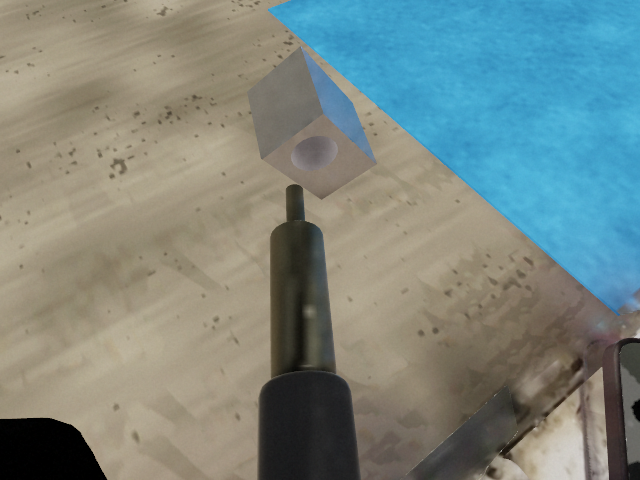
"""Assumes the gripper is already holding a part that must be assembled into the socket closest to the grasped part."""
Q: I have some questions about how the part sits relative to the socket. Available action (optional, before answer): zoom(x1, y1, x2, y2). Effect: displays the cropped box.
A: zoom(110, 120, 410, 420)
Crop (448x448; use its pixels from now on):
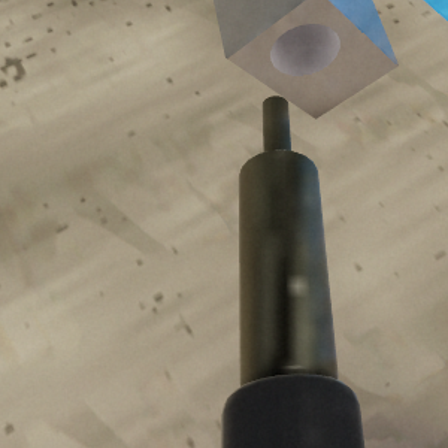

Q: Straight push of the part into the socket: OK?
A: No. Tilt the part's back end 8° right and 5° farther from the camera, pivoting on its leading end. Shift the part 13.7 mm right and 8.5 mm farther from the camera. Then guide it straight in.

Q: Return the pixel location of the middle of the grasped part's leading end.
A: [275, 104]

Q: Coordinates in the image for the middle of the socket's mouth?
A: [305, 51]

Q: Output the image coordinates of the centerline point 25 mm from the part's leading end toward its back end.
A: [278, 171]

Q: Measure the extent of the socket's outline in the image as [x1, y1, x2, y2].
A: [270, 24, 340, 75]

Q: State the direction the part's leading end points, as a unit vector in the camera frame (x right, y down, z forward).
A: [-0.07, -0.81, 0.59]

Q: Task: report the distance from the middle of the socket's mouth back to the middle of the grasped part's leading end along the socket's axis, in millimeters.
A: 25.3

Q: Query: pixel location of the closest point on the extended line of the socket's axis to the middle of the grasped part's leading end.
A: [323, 109]

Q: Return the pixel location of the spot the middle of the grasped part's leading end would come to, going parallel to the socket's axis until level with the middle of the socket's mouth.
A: [260, 44]

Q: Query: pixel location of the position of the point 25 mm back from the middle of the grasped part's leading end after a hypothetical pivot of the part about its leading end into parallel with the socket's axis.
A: [292, 172]
